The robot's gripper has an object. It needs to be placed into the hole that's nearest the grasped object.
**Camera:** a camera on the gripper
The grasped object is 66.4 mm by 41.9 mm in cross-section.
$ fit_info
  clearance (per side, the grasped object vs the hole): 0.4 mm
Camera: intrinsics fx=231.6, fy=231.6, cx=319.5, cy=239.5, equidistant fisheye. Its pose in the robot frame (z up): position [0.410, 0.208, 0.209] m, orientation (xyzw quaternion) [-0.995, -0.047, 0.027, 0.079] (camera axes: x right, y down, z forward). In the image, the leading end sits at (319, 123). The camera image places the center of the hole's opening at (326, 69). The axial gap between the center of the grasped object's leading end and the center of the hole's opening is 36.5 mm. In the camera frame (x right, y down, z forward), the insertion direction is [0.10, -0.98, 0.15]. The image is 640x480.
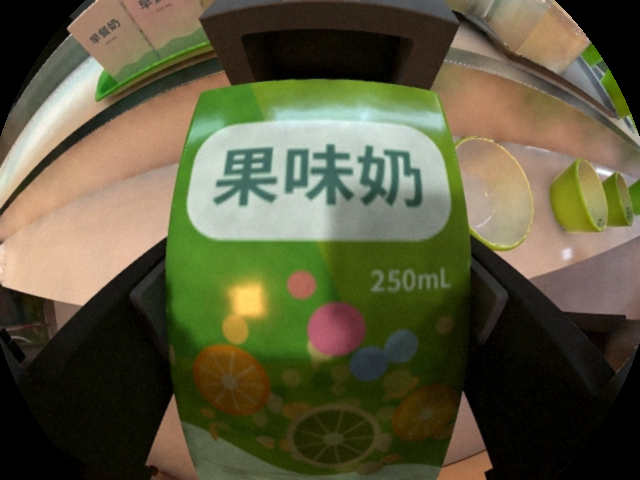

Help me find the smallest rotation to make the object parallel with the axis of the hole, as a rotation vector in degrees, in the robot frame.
[0, 0, -5]
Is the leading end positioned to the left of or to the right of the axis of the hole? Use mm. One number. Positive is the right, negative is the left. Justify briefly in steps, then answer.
Leading end at (319, 123), hole at (326, 69)
Gap along the axis ≈ 36.5 mm
Pushed straight in, it lands at (328, 58)
Its miss has a component of 0.1 px to the right
Scale that way ≈ 2.41 px/mm
Offset = 0.1 / 2.41 = 0.0 mm
Final answer: 0.0
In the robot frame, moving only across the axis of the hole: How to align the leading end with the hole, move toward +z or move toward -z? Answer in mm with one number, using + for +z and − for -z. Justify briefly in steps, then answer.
Move to the right ≈ 0.0 mm, along [0.99, 0.00, -0.12]
Move further from the camera ≈ 6.3 mm, along [-0.12, 0.00, -0.99]
z: 0.0 × -0.12 + 6.3 × -0.99 = -6.2 mm
Final answer: -6.2
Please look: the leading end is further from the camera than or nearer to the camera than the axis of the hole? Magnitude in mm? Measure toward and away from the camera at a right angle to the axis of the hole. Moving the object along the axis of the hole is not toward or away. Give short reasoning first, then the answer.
Leading end at (319, 123), hole at (326, 69)
Gap along the axis ≈ 36.5 mm
Pushed straight in, it lands at (328, 58)
Its miss has a component of 10.8 px nearer to the camera
Scale that way ≈ 1.73 px/mm
Offset = 10.8 / 1.73 = 6.2 mm
Final answer: nearer, 6.2 mm
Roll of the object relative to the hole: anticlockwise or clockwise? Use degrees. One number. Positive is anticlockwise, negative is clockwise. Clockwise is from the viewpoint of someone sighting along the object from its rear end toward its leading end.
-3
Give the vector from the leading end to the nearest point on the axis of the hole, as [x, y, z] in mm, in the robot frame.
[-0.8, 0.0, -6.2]
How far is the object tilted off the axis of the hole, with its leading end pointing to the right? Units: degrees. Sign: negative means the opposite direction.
-5
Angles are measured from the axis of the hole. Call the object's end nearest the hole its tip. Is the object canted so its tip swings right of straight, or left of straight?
Left
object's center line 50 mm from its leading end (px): (318, 285)
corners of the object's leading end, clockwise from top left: (199, 89), (439, 89), (397, 157), (241, 157)
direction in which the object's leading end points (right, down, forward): [0.01, -0.99, 0.15]
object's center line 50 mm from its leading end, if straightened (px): (300, 284)
